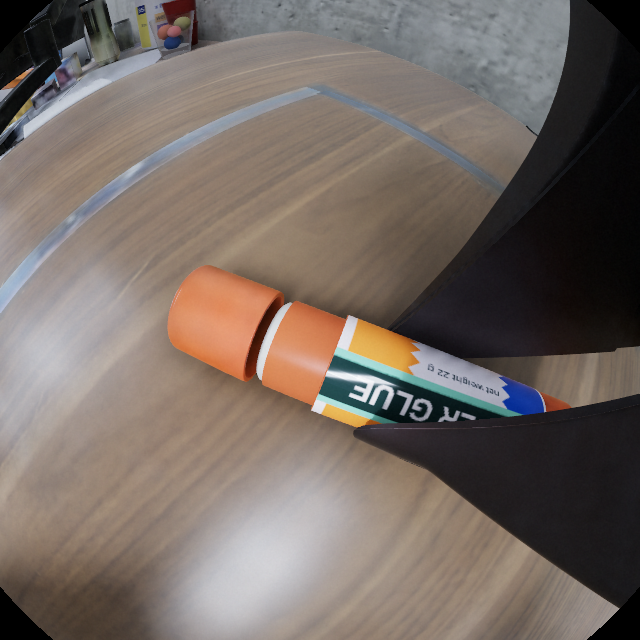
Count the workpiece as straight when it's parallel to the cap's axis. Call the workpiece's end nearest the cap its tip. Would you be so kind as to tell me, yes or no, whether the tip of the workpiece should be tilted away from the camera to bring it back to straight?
No
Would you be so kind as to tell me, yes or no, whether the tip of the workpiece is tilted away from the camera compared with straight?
Yes
